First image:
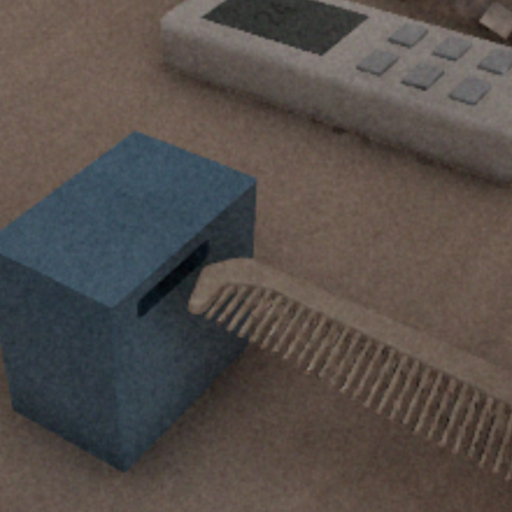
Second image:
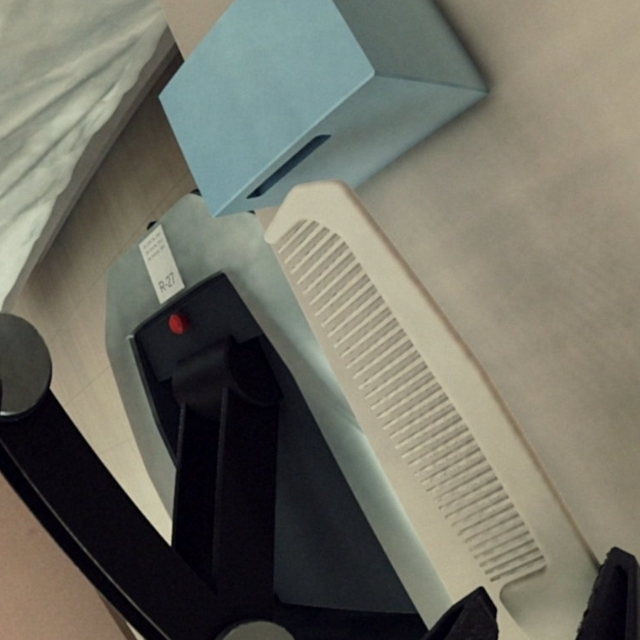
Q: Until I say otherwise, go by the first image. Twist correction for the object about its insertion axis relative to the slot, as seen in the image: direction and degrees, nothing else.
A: counterclockwise 9°

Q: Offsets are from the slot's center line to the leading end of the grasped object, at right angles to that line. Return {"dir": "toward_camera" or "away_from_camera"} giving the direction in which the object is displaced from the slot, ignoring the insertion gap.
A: {"dir": "toward_camera"}

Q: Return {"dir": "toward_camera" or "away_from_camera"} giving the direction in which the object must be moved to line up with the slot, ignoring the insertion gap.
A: {"dir": "away_from_camera"}

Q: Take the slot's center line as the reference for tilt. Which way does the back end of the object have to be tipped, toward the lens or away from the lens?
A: Toward the lens

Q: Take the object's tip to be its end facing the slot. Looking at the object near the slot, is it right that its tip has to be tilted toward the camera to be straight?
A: No

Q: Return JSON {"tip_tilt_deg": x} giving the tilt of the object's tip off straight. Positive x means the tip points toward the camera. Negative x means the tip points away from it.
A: {"tip_tilt_deg": 5}

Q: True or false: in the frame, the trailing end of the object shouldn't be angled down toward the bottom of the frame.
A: True

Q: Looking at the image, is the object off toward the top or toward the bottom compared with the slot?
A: It's off toward the top of the image.

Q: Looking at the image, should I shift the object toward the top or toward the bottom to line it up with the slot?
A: Shift it toward the bottom of the image.

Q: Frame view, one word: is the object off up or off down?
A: up
